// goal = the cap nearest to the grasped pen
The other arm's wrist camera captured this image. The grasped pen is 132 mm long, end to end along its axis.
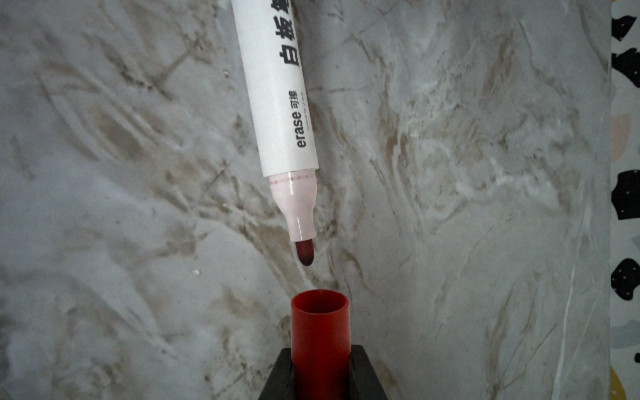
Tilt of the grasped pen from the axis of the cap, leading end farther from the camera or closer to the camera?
closer
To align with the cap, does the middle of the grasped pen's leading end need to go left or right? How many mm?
3.1 mm right
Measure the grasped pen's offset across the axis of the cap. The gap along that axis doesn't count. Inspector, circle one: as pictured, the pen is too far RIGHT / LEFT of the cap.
Left
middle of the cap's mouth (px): (319, 300)
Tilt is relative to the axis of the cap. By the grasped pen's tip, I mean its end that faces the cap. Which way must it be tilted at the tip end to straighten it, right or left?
left
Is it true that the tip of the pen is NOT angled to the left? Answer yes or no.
yes
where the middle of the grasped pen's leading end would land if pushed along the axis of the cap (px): (308, 291)
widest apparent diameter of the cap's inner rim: 50 px
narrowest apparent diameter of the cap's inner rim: 23 px
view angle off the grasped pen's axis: 76°
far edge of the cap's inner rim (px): (319, 290)
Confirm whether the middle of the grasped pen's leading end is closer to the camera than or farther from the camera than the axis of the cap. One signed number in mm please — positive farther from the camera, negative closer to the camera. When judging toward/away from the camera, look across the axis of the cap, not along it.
6.4
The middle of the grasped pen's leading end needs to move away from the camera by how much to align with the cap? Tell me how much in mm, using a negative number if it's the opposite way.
-6.4
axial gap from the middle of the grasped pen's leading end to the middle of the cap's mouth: 7.4 mm
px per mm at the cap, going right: 3.8
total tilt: 10°
